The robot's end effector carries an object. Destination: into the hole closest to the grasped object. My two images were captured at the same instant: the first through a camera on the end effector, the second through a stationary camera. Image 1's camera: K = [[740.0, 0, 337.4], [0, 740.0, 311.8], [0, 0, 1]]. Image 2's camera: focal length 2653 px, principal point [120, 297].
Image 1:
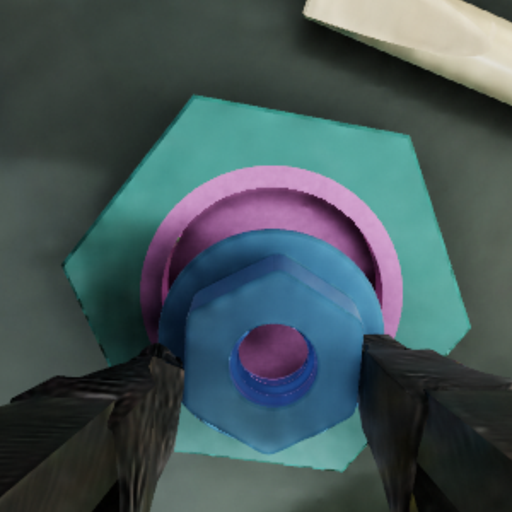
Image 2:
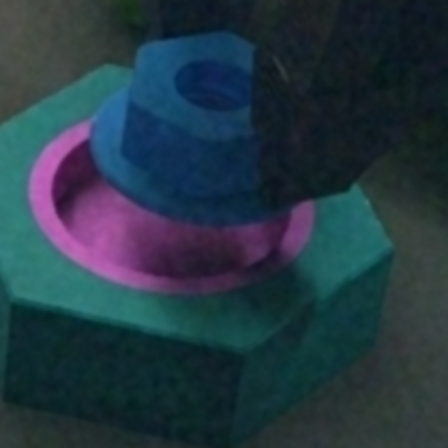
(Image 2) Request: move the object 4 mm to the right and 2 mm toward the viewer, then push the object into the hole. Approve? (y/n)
No. That move goes the wrong way. Shift the object 4 mm to the left and 2 mm toward the viewer. Then guide it straight in.
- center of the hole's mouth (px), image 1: [273, 298]
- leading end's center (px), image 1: [272, 337]
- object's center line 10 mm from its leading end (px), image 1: [273, 359]
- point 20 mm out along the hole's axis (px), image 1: [274, 332]
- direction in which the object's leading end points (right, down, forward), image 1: [-0.09, -0.27, 0.96]
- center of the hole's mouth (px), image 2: [171, 197]
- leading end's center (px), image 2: [204, 154]
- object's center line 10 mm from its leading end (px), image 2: [213, 100]
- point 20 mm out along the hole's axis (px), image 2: [186, 91]
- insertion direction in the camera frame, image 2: [-0.09, 0.74, 0.67]
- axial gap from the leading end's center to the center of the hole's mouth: 7 mm
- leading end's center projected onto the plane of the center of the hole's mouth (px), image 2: [199, 191]
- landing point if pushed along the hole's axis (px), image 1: [272, 325]

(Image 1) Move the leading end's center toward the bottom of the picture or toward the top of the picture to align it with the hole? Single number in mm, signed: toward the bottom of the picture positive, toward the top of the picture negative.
-5
